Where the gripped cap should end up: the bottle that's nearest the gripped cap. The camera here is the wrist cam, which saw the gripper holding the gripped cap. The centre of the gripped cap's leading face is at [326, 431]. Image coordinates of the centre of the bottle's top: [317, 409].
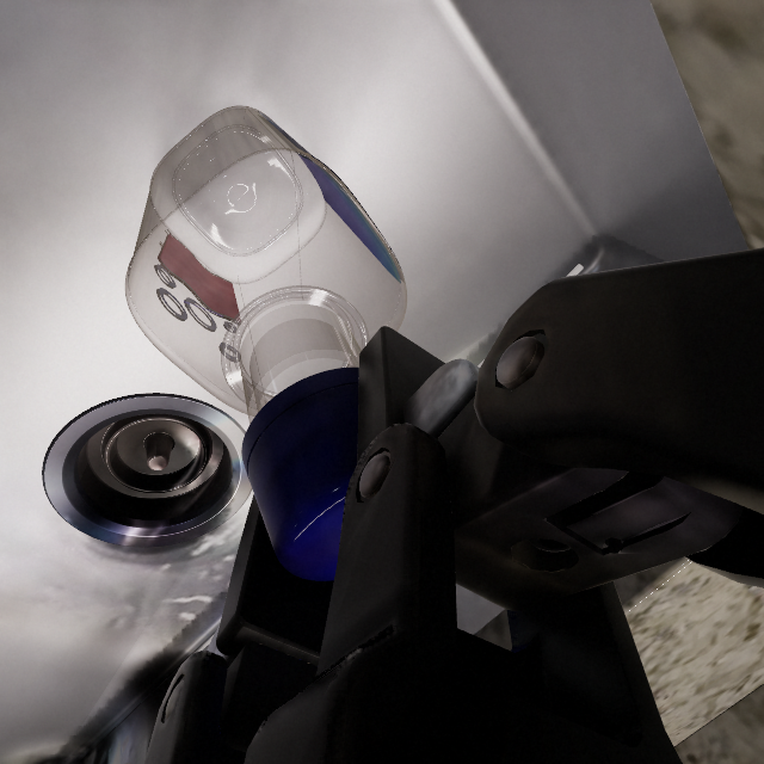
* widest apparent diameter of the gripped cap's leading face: 174 px
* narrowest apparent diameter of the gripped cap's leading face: 105 px
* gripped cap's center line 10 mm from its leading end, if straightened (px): [339, 467]
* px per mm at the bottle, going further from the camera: 4.3

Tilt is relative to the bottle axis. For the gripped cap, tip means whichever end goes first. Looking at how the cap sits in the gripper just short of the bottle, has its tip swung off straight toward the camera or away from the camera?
Its tip has swung 14° toward the camera.

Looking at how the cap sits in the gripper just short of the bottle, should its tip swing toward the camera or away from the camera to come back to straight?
Its tip should swing 14° away from the camera.
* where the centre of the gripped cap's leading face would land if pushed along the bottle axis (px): [321, 418]

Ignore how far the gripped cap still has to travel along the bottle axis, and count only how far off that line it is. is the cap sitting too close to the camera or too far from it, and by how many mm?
too far from the camera, 2.3 mm

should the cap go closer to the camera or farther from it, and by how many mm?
closer to the camera, 2.3 mm

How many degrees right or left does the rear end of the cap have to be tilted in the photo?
5° left.

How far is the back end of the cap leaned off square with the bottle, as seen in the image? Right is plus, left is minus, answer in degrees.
5°
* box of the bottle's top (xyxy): [249, 350, 381, 462]
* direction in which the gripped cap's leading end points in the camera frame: [-0.42, -0.65, 0.63]
